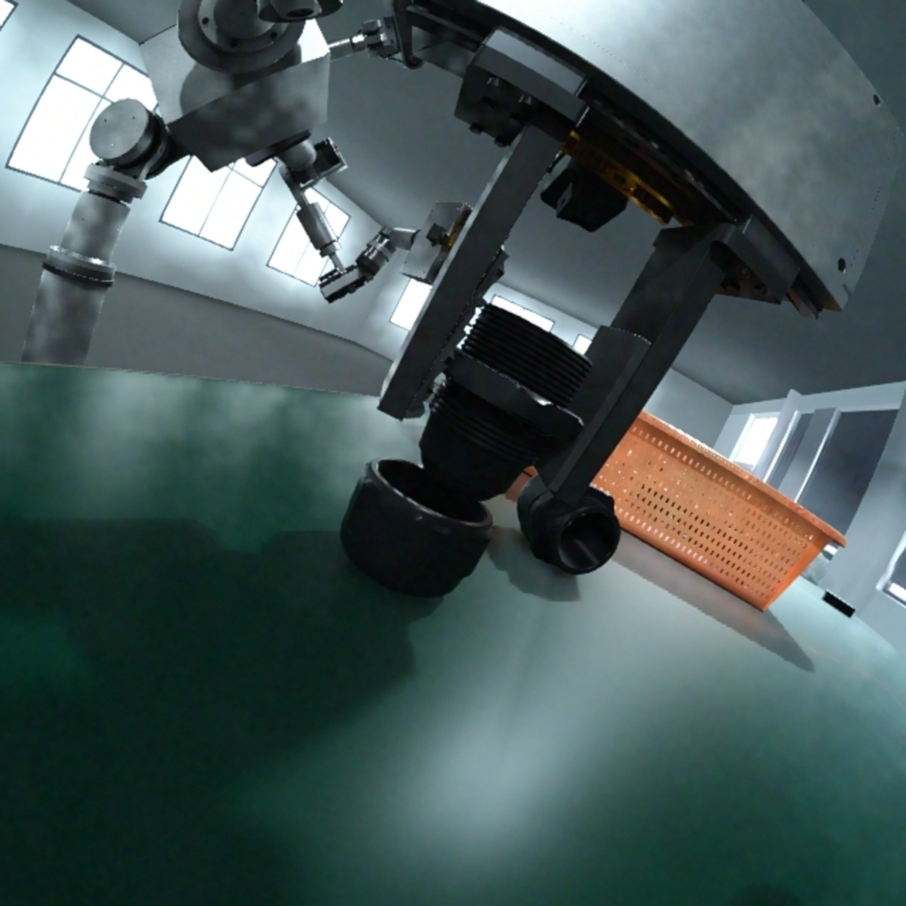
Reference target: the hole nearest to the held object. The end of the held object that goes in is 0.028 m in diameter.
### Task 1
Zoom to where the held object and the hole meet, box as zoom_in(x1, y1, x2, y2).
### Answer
zoom_in(320, 310, 620, 610)
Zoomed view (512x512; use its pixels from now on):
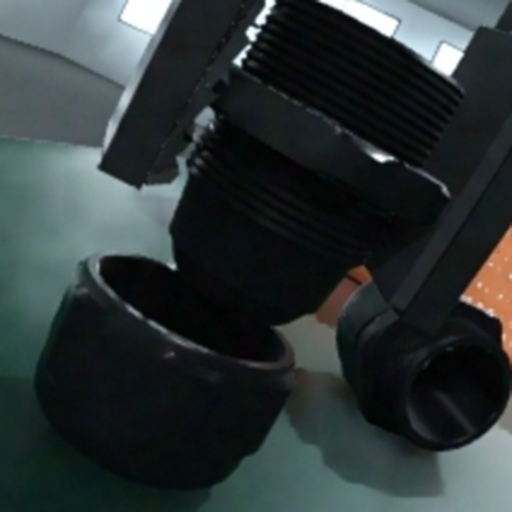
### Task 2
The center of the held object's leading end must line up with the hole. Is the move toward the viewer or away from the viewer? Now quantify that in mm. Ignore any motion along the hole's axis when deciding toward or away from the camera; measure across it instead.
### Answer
0.4 mm away
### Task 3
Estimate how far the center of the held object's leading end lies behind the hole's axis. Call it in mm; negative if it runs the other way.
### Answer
-0.4
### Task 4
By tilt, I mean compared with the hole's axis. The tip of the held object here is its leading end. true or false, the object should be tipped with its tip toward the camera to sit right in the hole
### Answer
true
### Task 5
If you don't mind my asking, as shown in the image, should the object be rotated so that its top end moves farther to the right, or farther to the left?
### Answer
Its top end should move 2.5° farther to the left.
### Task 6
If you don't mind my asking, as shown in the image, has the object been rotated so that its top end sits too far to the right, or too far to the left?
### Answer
Its top end sits 2.5° too far to the right.
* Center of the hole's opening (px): (192, 305)
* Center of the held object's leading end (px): (230, 290)
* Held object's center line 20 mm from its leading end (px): (292, 182)
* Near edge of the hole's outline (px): (176, 334)
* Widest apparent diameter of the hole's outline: 205 px
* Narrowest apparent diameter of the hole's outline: 58 px
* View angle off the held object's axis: 73.7°
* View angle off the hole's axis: 73.8°
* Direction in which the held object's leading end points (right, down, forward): [-0.48, 0.85, 0.23]
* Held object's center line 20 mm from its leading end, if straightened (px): (287, 179)
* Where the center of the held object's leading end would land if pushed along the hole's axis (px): (216, 318)
